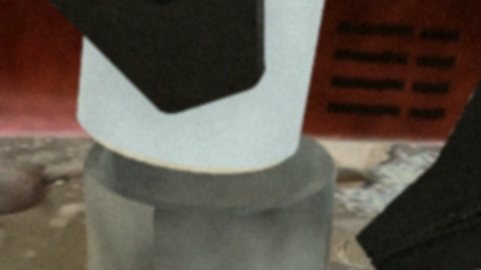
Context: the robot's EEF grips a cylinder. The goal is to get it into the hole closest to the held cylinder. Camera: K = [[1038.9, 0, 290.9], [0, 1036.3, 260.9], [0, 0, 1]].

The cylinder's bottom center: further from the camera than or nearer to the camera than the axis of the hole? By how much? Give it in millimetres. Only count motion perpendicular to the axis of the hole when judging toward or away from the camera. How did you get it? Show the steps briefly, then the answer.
Bottom at [187, 136], hole at [211, 159]
Gap along the axis ≈ 3.6 mm
Pushed straight in, it lands at [187, 157]
Its miss has a component of 1.0 px further from the camera
Scale that way ≈ 2.46 px/mm
Offset = 1.0 / 2.46 = 0.4 mm
Final answer: further, 0.4 mm
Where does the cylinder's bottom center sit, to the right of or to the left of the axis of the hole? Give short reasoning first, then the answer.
Bottom at [187, 136], hole at [211, 159]
Gap along the axis ≈ 3.6 mm
Pushed straight in, it lands at [187, 157]
Its miss has a component of 23.5 px to the left
Scale that way ≈ 6.32 px/mm
Offset = 23.5 / 6.32 = 3.7 mm
Final answer: left
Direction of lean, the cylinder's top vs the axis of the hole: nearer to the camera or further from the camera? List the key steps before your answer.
Bottom at [187, 136]
10 mm back along its center line: [196, 75]
If it were straight, that would be at [188, 75]
The difference has a component of 1.2 px further from the camera
At about 2.1 px/mm, that's 1.2 / 2.1 = 0.6 mm
Its top leans asin(0.6 / 10) = 3° that way, so its bottom points nearer to the camera
Final answer: further
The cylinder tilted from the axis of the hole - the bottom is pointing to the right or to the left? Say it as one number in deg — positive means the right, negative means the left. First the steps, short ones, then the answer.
Bottom at [187, 136]
10 mm back along its center line: [196, 75]
If it were straight, that would be at [188, 75]
The difference has a component of 7.9 px to the right
At about 6.57 px/mm, that's 7.9 / 6.57 = 1.2 mm
Its top leans asin(1.2 / 10) = 7° that way, so its bottom points to the left
Final answer: -7
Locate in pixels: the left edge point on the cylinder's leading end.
[77, 121]
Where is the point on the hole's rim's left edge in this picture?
[99, 157]
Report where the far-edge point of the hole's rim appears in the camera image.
[210, 119]
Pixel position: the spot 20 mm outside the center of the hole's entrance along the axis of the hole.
[213, 36]
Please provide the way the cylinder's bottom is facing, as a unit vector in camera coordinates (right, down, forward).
[-0.17, 0.90, 0.41]
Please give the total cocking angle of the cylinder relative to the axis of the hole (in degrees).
8°
